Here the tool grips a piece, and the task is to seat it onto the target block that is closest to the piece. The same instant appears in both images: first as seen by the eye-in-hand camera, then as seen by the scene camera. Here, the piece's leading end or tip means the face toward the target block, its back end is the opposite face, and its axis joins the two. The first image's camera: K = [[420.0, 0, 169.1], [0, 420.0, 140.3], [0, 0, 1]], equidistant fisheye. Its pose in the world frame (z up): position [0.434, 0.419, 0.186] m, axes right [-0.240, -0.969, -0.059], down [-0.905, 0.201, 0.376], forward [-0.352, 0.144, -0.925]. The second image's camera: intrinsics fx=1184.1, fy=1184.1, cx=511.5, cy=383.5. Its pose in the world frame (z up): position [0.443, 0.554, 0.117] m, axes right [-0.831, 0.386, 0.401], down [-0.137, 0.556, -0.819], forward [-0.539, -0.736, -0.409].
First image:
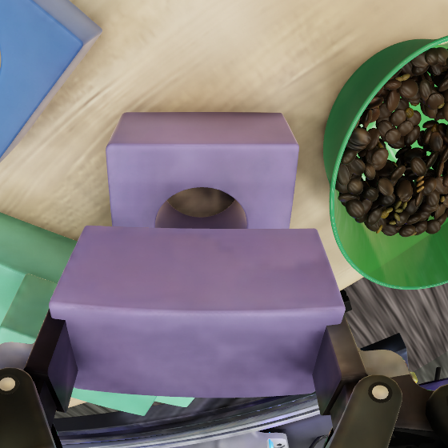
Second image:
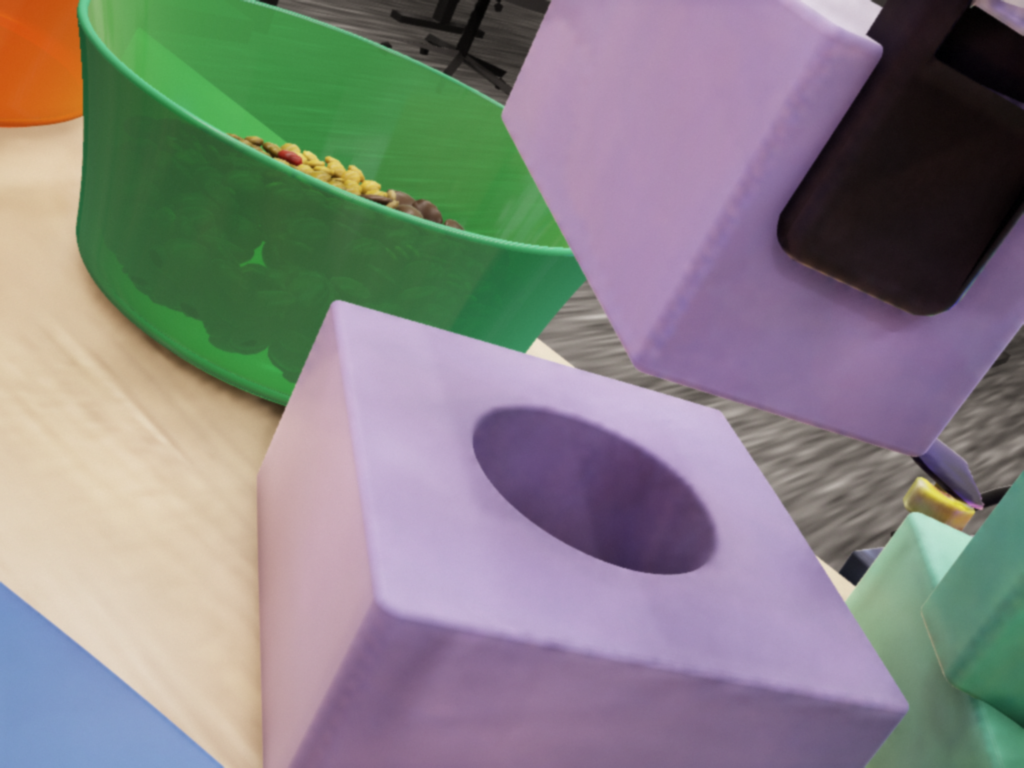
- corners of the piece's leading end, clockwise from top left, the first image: (82, 223), (317, 226), (300, 311), (96, 307)
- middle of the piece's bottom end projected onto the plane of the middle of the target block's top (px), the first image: (199, 217)
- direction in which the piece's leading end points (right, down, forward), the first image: [0.07, -0.38, 0.92]
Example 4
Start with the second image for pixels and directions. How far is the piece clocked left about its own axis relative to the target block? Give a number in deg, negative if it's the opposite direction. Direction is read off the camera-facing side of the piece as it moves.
-0.3
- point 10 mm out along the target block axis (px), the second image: (625, 427)
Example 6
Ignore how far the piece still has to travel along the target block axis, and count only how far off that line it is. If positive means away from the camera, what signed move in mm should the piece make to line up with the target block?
+3.4 mm
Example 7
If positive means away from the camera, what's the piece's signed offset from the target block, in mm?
-3.4 mm
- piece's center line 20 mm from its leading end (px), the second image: (752, 127)
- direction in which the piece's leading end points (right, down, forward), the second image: [-0.41, 0.81, 0.42]
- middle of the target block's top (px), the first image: (201, 228)
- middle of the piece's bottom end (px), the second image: (678, 263)
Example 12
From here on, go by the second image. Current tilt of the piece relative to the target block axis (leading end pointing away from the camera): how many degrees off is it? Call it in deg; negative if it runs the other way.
0.7
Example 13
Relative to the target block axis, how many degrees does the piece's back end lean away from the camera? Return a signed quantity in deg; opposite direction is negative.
-0.7
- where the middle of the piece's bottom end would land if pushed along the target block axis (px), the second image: (565, 477)
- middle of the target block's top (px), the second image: (595, 482)
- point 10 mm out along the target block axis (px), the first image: (201, 242)
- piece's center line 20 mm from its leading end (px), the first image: (198, 314)
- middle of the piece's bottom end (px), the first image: (199, 273)
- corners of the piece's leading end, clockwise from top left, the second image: (496, 117), (707, 196), (929, 465), (632, 375)
